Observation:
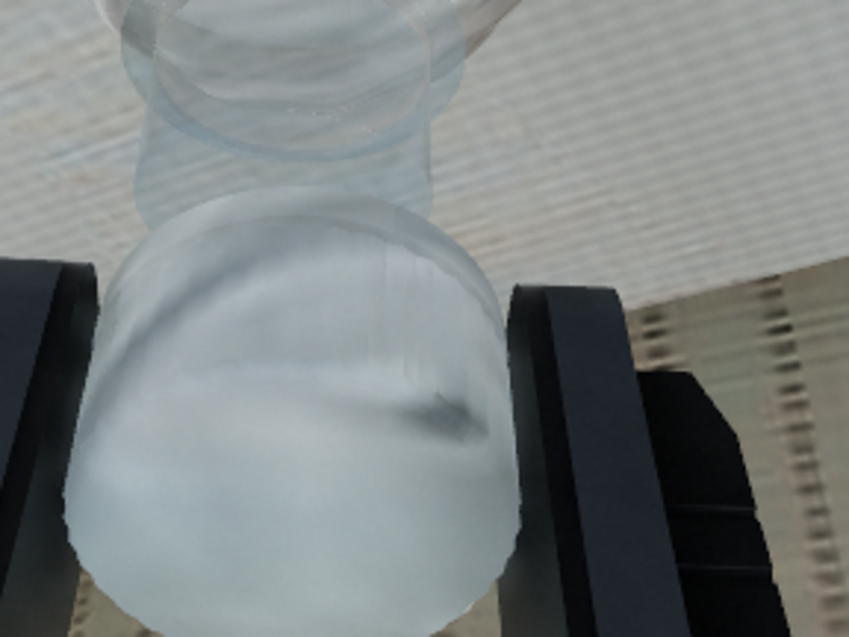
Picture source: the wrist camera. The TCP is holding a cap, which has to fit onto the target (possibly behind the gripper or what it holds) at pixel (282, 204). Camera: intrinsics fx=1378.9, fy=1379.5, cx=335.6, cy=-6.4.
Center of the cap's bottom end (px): [301, 347]
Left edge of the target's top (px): [131, 194]
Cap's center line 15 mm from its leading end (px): [295, 517]
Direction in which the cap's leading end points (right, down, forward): [0.01, -0.52, 0.86]
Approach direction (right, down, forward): [0.04, -0.72, 0.70]
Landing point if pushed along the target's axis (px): [311, 185]

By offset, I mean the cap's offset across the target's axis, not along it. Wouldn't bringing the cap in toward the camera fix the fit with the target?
No

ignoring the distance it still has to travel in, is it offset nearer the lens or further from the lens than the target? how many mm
nearer the lens, 2.9 mm

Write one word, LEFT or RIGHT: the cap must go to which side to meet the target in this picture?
LEFT

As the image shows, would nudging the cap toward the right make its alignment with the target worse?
Yes

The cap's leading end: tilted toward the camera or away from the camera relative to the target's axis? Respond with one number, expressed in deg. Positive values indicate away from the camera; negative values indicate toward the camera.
14.7

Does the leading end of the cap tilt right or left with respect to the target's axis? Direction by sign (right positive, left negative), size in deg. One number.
-0.8
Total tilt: 14.7 degrees
